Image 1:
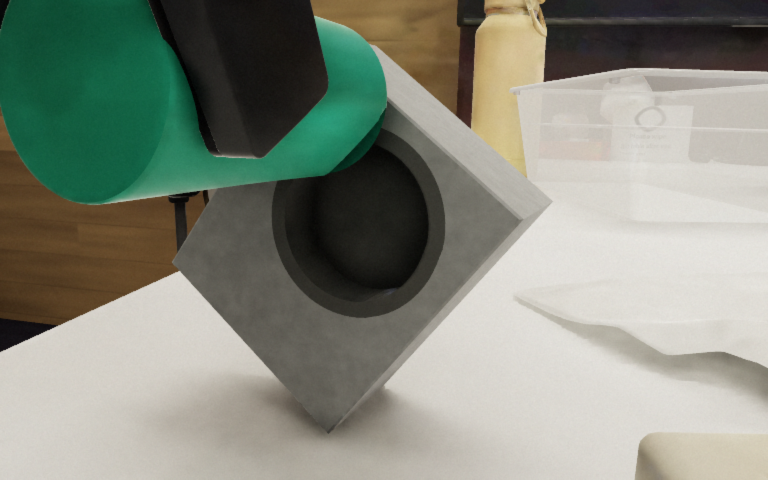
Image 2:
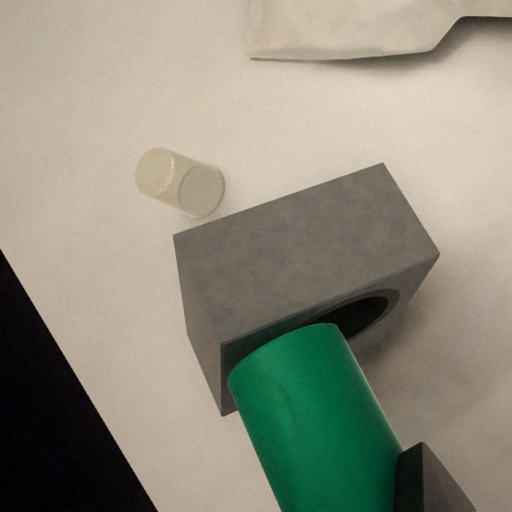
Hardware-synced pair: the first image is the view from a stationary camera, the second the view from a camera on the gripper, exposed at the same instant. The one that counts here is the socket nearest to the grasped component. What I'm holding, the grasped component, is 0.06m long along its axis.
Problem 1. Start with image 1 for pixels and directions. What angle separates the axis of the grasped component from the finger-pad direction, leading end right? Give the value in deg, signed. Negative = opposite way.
0.8
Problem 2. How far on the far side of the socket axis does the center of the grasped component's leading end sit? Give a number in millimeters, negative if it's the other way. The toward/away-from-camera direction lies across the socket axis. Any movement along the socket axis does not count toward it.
1
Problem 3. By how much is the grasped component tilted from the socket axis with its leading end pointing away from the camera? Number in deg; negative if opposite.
0.8
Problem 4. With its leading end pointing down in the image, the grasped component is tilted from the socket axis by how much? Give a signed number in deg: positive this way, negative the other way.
0.9
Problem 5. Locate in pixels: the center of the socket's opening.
[352, 223]
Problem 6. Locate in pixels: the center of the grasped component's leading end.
[322, 100]
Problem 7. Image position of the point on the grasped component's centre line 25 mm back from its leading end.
[248, 93]
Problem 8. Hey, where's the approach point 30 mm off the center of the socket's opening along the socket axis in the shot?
[273, 246]
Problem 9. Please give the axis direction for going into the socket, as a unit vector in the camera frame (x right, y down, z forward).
[0.43, -0.17, 0.89]
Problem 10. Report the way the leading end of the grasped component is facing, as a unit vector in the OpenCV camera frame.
[0.42, -0.15, 0.89]
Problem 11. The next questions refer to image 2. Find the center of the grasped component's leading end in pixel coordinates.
[283, 354]
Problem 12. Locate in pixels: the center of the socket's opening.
[332, 330]
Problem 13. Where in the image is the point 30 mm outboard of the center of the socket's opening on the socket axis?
[383, 427]
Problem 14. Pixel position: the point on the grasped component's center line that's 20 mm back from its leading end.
[319, 428]
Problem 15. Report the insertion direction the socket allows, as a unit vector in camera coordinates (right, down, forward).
[-0.44, -0.82, 0.37]
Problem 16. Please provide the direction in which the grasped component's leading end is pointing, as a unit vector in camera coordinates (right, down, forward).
[-0.44, -0.81, 0.39]
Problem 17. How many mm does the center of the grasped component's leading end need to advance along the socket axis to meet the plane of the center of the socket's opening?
6 mm
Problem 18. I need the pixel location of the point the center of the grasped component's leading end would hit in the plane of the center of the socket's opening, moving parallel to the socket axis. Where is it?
[274, 335]
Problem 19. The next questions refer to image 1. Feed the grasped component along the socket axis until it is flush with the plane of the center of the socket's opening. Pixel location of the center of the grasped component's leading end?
[335, 101]
